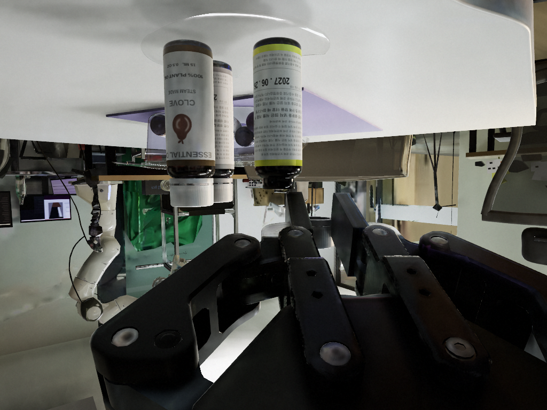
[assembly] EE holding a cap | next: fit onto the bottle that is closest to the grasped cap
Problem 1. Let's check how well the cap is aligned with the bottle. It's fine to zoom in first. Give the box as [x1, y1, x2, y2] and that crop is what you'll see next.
[210, 130, 360, 280]
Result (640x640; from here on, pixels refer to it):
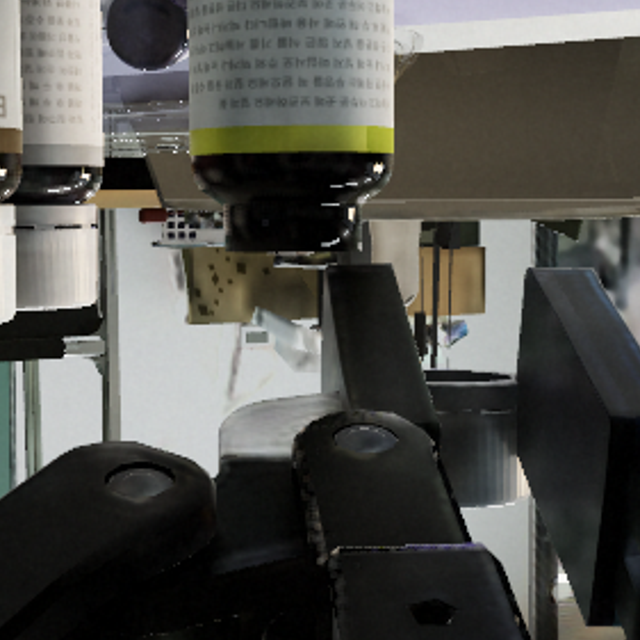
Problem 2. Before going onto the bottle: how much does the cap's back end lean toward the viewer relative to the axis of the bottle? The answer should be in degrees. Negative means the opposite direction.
1
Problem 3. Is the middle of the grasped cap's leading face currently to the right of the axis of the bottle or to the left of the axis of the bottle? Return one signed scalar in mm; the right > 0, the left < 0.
17.1
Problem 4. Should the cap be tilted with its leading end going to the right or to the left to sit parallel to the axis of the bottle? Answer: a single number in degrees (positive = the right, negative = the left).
-1
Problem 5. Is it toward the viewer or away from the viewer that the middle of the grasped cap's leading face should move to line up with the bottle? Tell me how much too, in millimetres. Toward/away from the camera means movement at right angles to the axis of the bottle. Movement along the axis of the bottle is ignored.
Can't tell exactly from this view: probably between 4.0 mm toward and 16.0 mm away. I'd look again from closer, or from another side.
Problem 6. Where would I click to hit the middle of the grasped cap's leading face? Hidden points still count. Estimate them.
(440, 376)
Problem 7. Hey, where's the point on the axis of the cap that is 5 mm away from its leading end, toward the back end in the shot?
(440, 419)
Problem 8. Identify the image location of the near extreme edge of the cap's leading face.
(445, 384)
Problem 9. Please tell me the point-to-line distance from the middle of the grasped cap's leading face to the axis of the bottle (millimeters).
17.2 mm
